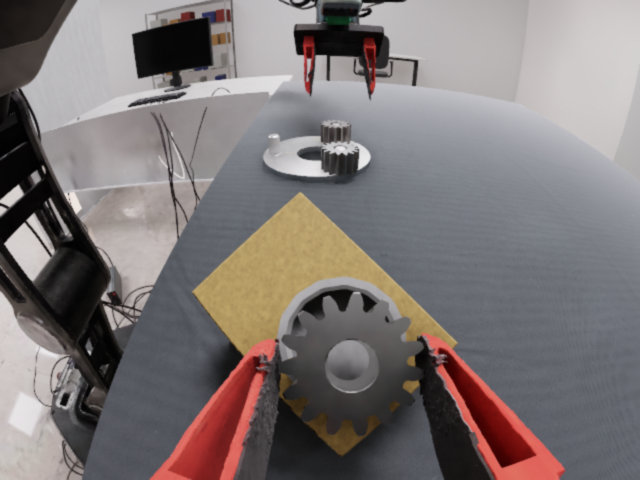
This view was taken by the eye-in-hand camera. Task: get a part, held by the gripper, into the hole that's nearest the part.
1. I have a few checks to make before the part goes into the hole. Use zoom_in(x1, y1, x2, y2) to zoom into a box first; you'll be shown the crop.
zoom_in(230, 200, 490, 460)
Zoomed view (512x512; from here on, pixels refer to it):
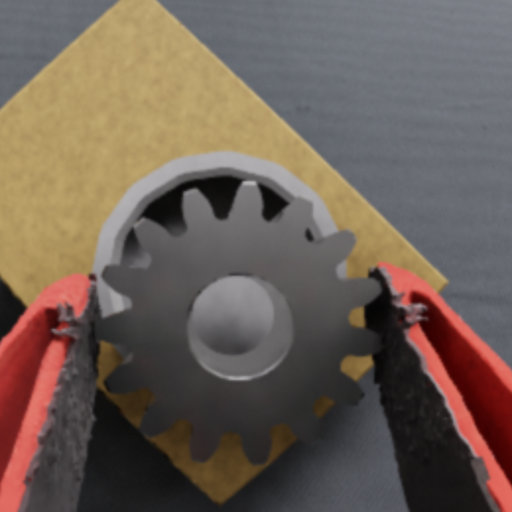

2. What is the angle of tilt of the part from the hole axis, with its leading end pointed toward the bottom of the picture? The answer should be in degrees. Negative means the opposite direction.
+1

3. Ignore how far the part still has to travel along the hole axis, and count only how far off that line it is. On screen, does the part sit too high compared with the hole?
No

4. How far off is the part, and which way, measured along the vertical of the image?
7 mm toward the bottom
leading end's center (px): [232, 315]
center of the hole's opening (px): [219, 277]
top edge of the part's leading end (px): [231, 202]
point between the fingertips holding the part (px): [231, 281]
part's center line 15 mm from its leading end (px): [236, 321]
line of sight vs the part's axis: 4 deg
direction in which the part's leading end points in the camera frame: [0.05, 0.32, 0.95]

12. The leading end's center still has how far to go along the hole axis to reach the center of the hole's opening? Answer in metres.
Can't tell exactly from nearly end-on: probably 0.006 to 0.019 m. A side view would settle it.
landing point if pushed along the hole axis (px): [232, 311]
